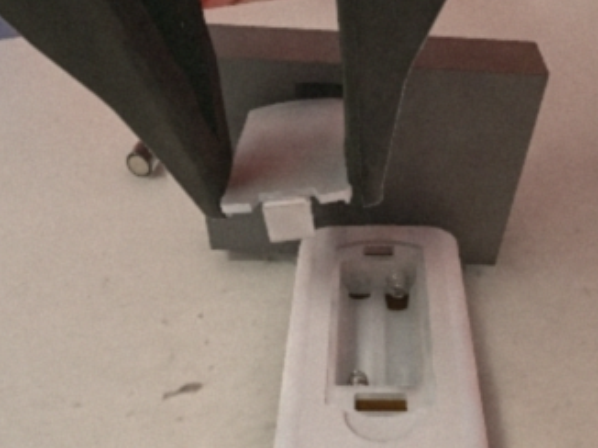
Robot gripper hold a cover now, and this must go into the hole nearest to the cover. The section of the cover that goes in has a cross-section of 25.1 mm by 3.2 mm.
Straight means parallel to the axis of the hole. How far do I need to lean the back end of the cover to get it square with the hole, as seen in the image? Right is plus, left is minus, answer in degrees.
-2.7°

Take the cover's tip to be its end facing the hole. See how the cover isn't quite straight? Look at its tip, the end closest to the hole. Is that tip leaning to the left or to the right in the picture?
Left

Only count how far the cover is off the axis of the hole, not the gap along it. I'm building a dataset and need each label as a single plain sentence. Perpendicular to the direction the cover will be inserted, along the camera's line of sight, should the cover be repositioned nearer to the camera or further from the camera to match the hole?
It should be repositioned nearer to the camera.

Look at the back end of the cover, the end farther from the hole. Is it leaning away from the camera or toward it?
Toward it

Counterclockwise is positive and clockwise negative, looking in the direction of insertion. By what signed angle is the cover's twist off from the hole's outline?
+8.3°

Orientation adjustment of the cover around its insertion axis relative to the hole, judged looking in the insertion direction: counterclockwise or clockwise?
clockwise

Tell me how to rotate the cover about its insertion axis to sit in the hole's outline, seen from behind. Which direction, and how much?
Clockwise, 8.3 degrees

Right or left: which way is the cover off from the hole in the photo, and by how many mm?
Left, 12.6 mm

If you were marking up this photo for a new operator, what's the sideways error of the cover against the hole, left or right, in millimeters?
Left, 12.6 mm
